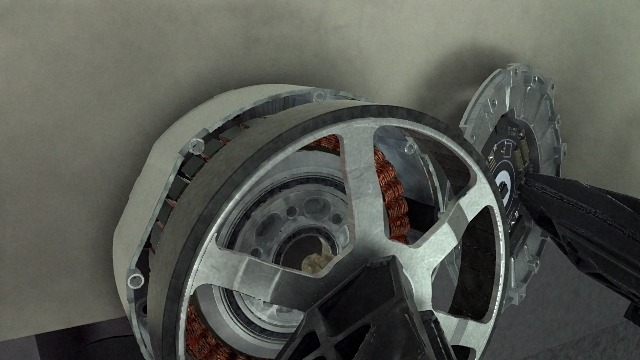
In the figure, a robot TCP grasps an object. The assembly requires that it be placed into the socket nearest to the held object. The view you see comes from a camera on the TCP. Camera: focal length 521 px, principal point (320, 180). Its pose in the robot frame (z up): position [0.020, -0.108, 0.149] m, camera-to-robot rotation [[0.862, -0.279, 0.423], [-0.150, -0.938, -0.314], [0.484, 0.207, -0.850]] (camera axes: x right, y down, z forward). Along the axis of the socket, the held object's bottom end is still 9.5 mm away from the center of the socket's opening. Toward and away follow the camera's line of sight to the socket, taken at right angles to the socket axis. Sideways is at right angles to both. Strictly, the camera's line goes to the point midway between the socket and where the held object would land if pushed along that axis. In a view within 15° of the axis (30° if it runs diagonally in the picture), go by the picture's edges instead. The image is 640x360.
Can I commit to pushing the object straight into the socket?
Not yet. Move the object 4.7 mm away from the camera. Then push it straight in.
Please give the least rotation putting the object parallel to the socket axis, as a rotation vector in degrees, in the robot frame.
[1, 1, 0]
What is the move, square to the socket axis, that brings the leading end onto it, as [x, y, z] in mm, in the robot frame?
[2.8, -3.7, 0.0]
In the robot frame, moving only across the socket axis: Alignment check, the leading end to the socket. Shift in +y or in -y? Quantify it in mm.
3.7 mm -y
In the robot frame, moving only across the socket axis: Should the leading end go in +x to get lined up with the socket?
Yes
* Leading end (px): (312, 265)
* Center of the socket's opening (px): (306, 261)
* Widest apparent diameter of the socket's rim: 55 px
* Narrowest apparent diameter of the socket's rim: 44 px
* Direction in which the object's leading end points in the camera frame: [-0.47, -0.20, 0.86]
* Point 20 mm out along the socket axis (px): (344, 289)
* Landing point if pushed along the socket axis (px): (295, 253)
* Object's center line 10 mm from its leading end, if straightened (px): (331, 279)
